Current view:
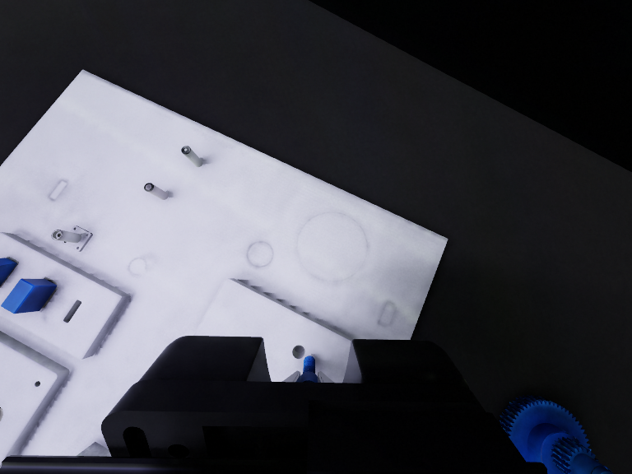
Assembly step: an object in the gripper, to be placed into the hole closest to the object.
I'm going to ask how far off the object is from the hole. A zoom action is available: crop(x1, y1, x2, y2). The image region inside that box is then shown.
crop(260, 340, 360, 440)
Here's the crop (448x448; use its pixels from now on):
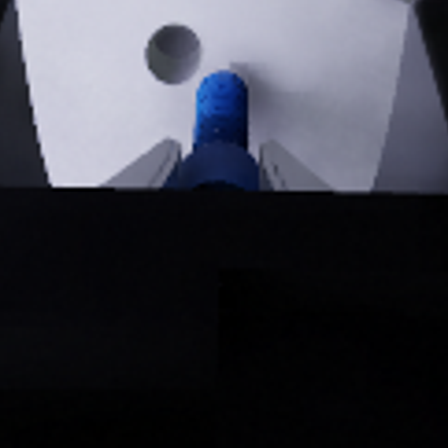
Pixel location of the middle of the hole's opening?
(174, 54)
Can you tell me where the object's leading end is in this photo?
(222, 92)
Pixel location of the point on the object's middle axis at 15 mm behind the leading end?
(219, 157)
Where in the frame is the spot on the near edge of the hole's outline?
(176, 24)
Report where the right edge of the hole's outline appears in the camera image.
(202, 56)
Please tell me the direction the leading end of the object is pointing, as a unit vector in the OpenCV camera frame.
[0.00, -0.07, 1.00]
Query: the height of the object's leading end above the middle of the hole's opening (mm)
3.9
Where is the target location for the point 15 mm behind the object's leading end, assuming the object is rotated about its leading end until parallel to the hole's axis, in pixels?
(222, 128)
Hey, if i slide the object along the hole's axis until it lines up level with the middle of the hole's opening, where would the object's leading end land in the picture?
(222, 84)
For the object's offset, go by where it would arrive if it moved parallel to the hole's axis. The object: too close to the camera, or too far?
Too far
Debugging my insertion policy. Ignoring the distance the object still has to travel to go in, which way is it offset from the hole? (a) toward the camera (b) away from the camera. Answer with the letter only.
b
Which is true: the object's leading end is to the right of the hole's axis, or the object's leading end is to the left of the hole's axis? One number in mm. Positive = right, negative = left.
8.2
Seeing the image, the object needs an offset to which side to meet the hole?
The left
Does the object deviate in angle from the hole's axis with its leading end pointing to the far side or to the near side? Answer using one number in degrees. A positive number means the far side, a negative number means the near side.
-16
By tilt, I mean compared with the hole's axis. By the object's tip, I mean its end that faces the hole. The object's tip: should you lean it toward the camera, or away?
away
